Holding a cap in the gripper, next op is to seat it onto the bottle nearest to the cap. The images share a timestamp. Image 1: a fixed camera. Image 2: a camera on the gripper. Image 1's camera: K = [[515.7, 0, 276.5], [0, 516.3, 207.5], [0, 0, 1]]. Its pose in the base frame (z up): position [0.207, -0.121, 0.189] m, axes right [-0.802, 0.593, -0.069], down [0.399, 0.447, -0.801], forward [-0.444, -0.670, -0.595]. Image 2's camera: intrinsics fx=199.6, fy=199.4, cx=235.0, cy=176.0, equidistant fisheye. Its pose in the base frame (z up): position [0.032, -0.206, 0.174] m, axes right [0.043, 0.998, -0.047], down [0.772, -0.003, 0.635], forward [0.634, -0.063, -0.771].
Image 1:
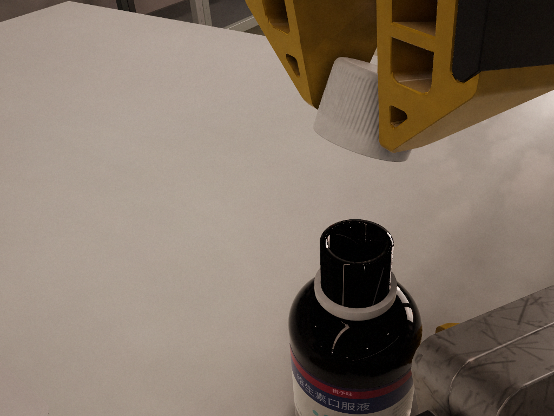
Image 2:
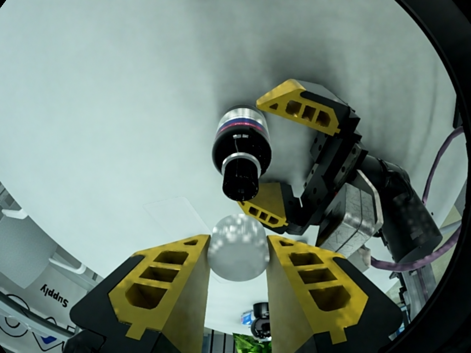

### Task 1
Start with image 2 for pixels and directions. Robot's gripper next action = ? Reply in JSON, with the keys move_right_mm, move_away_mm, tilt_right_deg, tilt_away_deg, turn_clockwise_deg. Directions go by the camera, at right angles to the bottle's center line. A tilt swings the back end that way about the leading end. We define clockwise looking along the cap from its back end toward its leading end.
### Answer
{"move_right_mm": -0.4, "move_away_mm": -0.1, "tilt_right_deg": 0, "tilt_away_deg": 24, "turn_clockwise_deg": 0}
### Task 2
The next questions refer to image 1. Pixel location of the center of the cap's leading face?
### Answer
(360, 141)
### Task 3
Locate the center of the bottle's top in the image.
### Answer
(356, 241)
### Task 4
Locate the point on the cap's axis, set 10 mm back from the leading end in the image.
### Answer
(372, 106)
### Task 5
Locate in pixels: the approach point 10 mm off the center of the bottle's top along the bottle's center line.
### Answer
(357, 216)
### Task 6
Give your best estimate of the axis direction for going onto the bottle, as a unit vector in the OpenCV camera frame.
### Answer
[0.07, 0.80, 0.60]
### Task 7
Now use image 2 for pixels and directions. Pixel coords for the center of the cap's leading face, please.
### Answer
(239, 237)
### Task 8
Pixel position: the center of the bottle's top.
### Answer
(240, 189)
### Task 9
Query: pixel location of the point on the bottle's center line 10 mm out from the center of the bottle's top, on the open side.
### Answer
(239, 200)
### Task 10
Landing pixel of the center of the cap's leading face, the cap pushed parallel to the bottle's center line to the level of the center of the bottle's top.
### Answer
(241, 189)
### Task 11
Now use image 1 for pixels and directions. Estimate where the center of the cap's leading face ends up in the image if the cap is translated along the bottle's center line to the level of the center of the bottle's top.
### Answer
(356, 242)
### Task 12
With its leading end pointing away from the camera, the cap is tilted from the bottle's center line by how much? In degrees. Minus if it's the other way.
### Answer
-16.5
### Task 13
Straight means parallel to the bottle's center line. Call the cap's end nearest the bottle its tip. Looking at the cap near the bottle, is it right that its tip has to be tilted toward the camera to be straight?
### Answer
No
